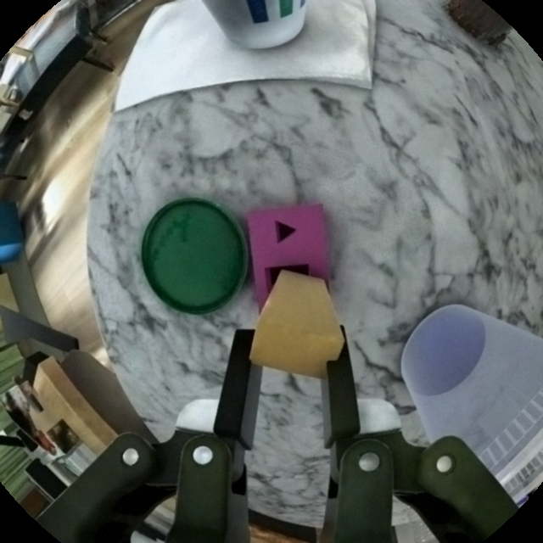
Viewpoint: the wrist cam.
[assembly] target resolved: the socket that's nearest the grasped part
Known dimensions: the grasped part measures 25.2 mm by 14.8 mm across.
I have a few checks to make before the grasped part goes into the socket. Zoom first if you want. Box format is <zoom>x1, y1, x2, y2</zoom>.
<zoom>240, 230, 370, 360</zoom>
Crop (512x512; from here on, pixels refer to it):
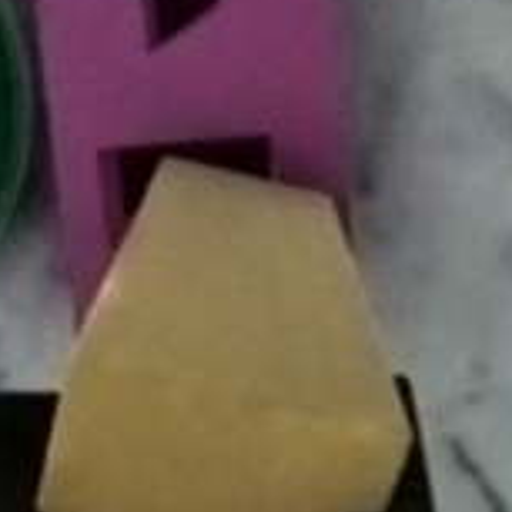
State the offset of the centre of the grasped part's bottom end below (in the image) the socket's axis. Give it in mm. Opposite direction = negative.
3.6
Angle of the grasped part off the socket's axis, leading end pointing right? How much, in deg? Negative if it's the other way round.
1
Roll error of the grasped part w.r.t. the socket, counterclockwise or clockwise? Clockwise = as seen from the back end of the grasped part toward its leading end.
clockwise
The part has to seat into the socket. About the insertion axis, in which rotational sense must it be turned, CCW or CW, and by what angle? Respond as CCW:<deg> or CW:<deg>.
CCW:19
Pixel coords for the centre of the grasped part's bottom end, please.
(235, 222)
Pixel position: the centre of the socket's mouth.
(188, 193)
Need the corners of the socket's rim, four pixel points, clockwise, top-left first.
(96, 149), (272, 134), (280, 237), (107, 251)
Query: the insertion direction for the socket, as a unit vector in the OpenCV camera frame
[0.12, -0.19, 0.98]
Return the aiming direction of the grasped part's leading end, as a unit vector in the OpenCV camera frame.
[0.13, -0.20, 0.97]
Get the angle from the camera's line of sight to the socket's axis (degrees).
13
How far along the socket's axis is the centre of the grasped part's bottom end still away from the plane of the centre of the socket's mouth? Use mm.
Hard to tell when looking along the axis: probably 0 to 6 mm. A look from the side would settle it.
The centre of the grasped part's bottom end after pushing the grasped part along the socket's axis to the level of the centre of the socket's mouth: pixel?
(235, 218)
